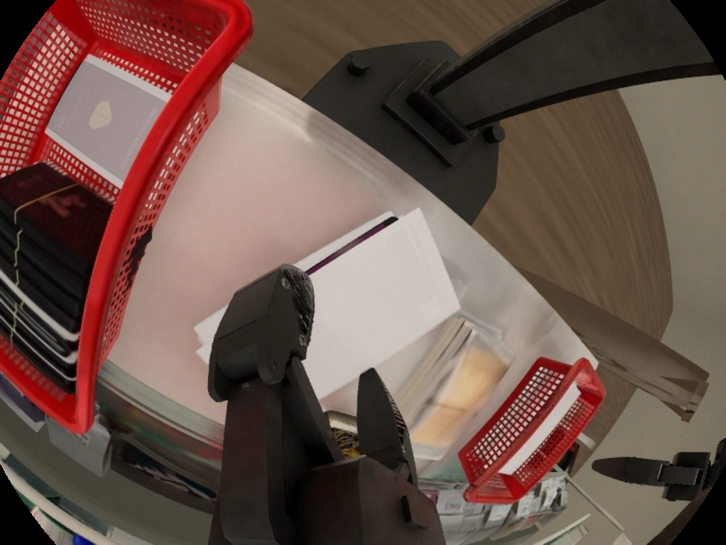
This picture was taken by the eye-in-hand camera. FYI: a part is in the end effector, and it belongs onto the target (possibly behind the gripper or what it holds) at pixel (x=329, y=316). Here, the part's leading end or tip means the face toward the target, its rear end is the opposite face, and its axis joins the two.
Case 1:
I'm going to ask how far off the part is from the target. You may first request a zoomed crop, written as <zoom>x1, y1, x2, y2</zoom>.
<zoom>10, 140, 410, 540</zoom>
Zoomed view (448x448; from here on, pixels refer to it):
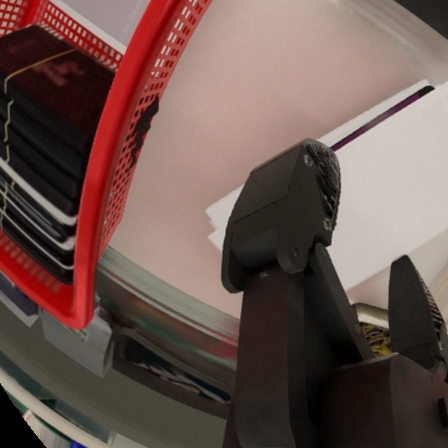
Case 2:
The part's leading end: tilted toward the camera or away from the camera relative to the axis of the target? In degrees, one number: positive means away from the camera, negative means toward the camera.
-7
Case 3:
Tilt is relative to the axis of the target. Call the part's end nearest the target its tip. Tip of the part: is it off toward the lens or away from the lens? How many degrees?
Toward the lens, 7°
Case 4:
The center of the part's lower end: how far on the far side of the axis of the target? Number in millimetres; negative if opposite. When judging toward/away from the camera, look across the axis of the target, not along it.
4.8
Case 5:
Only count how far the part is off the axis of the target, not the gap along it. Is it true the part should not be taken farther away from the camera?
Yes
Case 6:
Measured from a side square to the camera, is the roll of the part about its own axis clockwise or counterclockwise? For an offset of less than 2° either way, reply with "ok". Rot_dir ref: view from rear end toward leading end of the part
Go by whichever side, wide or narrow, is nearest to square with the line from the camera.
Counterclockwise
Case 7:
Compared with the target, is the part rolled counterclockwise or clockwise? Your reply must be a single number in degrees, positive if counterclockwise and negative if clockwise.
0
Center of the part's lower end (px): (365,214)
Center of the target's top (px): (357,197)
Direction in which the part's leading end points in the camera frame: [-0.28, -0.33, 0.90]
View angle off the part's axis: 33°
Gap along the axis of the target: 18.0 mm
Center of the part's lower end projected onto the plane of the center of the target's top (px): (360,203)
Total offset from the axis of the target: 4.9 mm
